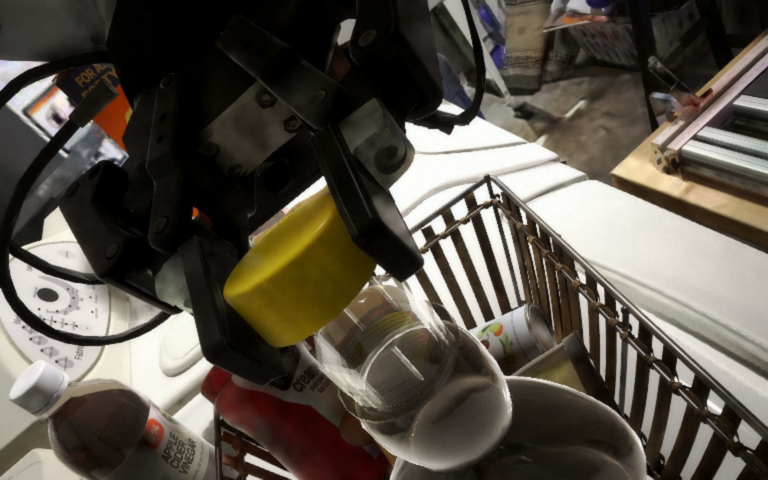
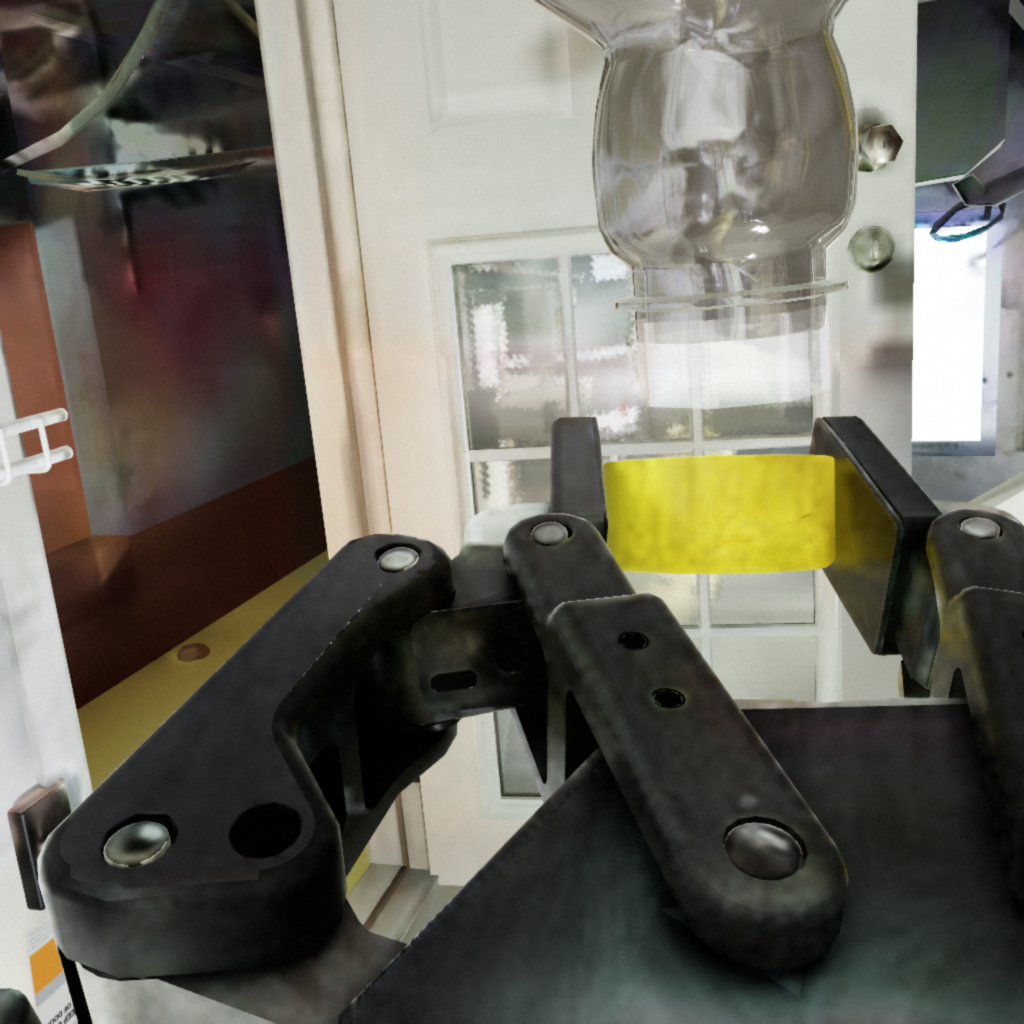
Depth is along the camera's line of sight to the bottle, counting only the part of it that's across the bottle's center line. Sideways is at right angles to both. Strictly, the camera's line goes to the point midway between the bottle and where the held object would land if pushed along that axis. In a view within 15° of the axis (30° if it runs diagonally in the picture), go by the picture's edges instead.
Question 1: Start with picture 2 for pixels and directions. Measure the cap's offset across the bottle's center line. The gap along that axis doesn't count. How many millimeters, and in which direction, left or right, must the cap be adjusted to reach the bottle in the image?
2.8 mm, right
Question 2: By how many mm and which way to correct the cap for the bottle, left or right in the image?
2.8 mm right
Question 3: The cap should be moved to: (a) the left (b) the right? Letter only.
b
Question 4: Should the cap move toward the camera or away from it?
away
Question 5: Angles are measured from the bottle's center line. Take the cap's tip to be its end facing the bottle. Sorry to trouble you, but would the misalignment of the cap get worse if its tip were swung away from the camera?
Yes
